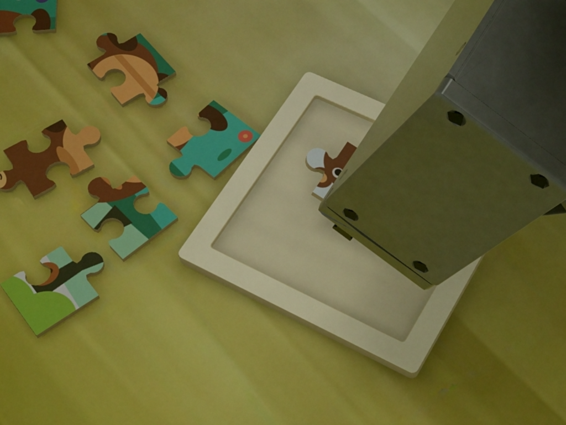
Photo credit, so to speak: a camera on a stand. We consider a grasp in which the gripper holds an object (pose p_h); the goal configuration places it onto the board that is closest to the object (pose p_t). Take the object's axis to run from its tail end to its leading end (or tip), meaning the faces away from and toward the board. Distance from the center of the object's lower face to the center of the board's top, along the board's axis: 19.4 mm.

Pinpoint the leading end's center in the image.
[359, 188]

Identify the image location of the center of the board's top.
[356, 213]

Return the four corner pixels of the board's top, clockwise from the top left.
[315, 97], [499, 177], [403, 345], [209, 249]

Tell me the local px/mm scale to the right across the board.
2.4

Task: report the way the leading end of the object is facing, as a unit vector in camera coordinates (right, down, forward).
[-0.21, 0.46, 0.86]

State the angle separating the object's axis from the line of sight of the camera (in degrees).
33.0°

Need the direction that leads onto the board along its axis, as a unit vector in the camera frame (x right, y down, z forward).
[0.04, 0.53, 0.85]

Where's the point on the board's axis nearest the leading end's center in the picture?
[357, 187]

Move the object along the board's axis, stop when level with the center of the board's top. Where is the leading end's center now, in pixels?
[358, 214]

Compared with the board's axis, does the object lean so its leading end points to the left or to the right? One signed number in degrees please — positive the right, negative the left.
-14.5

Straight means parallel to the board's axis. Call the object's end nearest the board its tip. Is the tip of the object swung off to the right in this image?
No.

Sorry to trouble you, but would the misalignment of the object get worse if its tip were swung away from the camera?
Yes

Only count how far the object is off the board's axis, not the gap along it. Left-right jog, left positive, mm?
0.9 mm

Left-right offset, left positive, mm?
-0.9 mm
